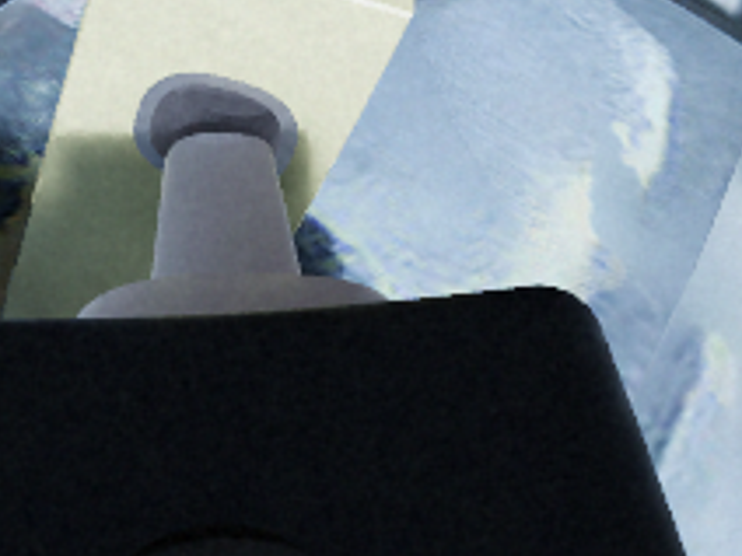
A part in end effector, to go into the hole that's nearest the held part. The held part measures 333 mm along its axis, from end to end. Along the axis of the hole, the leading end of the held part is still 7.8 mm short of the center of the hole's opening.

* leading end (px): (217, 159)
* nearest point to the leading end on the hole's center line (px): (206, 169)
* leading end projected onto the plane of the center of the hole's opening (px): (225, 124)
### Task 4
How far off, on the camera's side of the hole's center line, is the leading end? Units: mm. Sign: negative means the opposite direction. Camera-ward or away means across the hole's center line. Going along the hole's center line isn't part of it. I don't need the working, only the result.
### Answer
2.9
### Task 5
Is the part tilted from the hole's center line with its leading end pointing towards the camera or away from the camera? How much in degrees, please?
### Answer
towards, 12°
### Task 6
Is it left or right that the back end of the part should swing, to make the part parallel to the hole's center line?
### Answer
left
